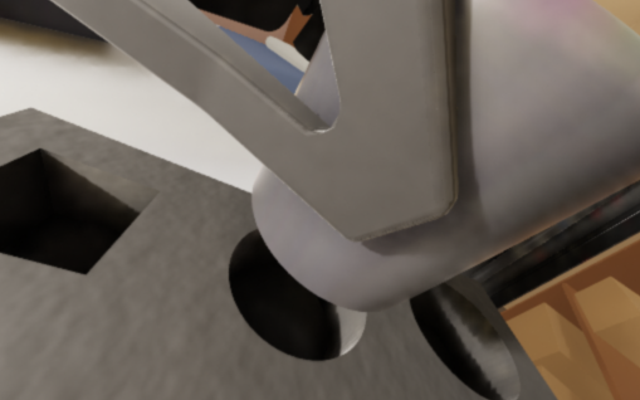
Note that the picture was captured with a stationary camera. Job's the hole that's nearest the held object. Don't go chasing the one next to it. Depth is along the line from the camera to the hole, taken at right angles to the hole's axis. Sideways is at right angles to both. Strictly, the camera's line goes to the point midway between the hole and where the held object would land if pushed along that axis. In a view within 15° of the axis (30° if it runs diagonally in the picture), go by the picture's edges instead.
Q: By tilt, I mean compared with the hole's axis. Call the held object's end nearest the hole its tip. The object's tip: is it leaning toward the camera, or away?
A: away

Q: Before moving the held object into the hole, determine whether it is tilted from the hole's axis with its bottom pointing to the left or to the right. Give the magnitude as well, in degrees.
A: left, 5.2°

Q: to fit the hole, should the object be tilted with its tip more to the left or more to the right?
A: right

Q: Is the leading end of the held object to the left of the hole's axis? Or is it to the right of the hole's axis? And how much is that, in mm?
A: left, 2.2 mm

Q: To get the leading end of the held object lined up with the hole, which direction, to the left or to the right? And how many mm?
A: right, 2.2 mm

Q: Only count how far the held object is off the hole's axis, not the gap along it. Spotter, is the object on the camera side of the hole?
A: Yes

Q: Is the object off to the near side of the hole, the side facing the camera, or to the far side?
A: near

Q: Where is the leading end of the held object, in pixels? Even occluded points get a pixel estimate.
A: (340, 218)

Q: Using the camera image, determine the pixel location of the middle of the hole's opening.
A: (303, 279)

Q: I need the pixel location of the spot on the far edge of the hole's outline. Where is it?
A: (329, 243)

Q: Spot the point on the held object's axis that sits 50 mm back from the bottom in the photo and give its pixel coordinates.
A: (519, 26)

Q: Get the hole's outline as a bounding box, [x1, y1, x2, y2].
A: [228, 225, 366, 359]

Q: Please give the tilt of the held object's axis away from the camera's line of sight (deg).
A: 53.9°

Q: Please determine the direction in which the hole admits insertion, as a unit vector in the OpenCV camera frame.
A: [-0.42, 0.70, 0.57]

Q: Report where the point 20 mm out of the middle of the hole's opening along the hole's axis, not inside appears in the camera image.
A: (329, 244)

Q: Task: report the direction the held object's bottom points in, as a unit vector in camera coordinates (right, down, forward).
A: [-0.44, 0.60, 0.67]

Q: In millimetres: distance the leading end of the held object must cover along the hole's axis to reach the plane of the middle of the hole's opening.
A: 31.5 mm

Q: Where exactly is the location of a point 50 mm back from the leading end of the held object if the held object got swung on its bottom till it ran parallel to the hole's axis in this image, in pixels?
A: (489, 19)

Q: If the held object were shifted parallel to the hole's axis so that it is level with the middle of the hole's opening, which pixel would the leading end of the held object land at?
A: (296, 278)
